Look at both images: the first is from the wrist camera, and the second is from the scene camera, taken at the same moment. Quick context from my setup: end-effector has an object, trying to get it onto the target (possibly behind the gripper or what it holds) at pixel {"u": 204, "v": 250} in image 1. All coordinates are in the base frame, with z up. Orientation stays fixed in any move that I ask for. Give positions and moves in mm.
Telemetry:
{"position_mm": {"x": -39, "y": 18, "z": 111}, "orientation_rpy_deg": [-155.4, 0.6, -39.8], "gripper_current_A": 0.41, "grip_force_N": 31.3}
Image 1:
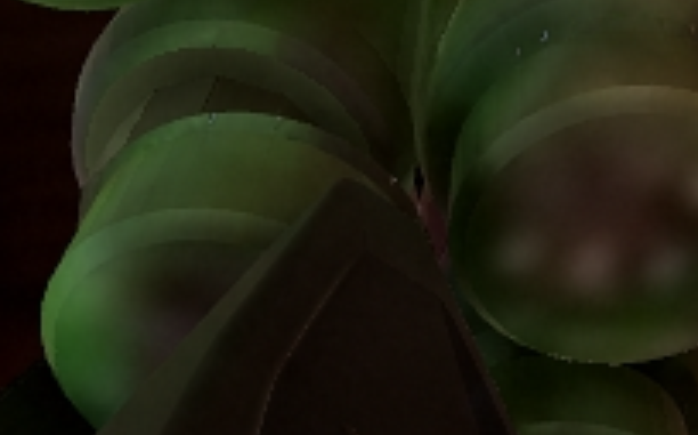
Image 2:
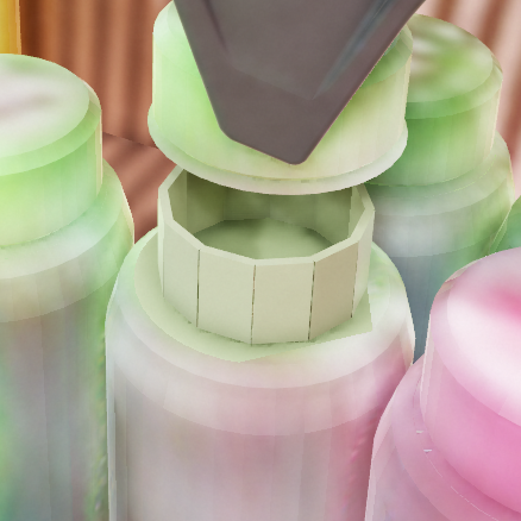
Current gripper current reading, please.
0.41 A
